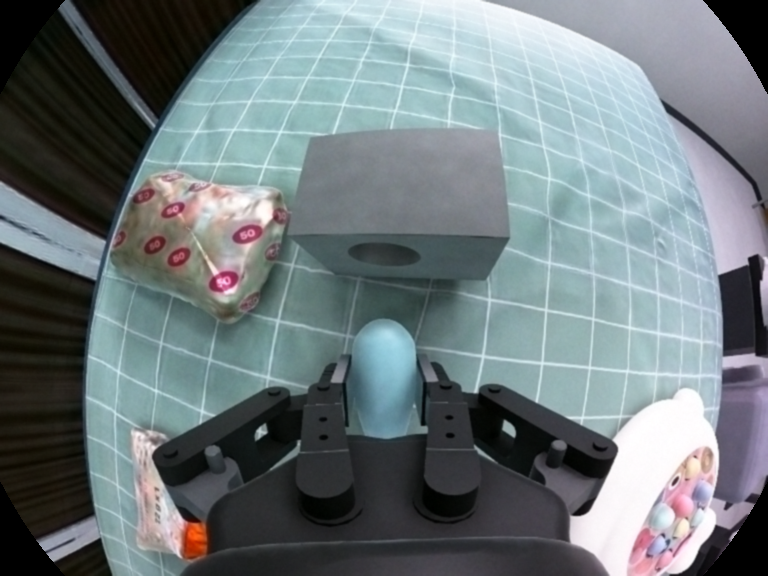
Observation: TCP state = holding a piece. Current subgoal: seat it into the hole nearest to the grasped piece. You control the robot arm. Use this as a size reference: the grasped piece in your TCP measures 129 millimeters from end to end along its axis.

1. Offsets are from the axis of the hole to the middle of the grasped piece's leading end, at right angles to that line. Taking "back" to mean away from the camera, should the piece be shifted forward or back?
forward
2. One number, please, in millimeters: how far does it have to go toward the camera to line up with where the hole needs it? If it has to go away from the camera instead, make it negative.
+2.6 mm
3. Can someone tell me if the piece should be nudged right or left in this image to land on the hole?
It should be nudged left.
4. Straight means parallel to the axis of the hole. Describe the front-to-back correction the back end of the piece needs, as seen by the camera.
Leaning toward the camera
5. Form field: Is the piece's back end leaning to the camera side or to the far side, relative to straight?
The back end leans 3° to the far side.
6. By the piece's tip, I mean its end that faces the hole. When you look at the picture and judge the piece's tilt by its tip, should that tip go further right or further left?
The tip should go further right.
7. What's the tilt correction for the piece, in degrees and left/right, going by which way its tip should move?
6° right
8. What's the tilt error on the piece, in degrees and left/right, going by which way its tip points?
6° left
